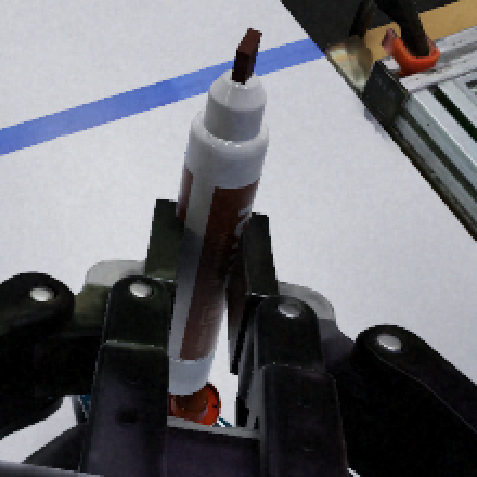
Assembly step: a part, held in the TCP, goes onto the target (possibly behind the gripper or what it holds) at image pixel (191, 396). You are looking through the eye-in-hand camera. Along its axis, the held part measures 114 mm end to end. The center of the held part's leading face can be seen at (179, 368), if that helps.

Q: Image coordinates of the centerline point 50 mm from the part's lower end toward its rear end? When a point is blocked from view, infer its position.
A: (203, 255)
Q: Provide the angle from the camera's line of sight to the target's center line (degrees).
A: 22°
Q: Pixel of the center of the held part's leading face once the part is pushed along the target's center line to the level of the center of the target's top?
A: (178, 374)
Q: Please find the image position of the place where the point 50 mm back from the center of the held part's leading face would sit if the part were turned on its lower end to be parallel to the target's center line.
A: (195, 286)
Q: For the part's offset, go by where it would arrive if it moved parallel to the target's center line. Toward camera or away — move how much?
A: 5.7 mm toward the camera.
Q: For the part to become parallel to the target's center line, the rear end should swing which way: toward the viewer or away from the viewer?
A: toward
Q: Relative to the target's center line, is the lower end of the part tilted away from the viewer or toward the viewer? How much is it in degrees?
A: toward, 11°
